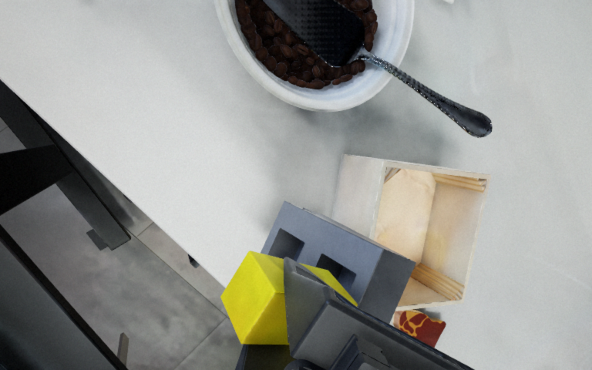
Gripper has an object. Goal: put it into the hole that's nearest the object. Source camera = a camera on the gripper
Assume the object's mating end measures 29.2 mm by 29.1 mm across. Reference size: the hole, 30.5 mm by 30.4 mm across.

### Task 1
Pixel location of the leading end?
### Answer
(329, 306)
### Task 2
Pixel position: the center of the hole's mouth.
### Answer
(327, 285)
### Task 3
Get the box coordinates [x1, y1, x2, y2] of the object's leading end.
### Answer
[303, 269, 359, 346]
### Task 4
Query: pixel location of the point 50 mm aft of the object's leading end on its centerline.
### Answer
(262, 297)
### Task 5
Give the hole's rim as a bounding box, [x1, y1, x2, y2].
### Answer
[302, 252, 356, 323]
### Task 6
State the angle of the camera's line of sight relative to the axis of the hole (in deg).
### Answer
39°
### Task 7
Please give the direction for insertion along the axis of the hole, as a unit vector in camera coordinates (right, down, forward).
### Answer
[0.68, 0.34, 0.64]
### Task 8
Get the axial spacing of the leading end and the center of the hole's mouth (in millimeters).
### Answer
4.3 mm
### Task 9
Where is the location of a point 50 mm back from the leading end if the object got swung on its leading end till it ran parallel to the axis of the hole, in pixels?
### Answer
(263, 295)
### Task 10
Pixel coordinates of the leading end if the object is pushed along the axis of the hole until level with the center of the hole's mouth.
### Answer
(333, 306)
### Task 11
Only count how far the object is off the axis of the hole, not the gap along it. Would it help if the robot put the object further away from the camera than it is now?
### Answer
Yes
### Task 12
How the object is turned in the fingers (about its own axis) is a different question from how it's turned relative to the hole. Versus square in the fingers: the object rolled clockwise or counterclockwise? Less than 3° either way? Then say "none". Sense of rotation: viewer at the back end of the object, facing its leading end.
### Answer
none
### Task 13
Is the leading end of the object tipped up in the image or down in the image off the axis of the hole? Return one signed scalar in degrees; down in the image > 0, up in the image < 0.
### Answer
-1
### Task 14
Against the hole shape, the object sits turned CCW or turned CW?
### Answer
CW
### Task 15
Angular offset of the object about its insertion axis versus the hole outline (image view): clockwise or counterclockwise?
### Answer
clockwise
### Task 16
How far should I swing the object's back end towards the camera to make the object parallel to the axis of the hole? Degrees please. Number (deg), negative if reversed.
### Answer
+1
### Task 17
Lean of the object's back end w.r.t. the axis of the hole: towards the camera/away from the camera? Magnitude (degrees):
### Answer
away, 1°
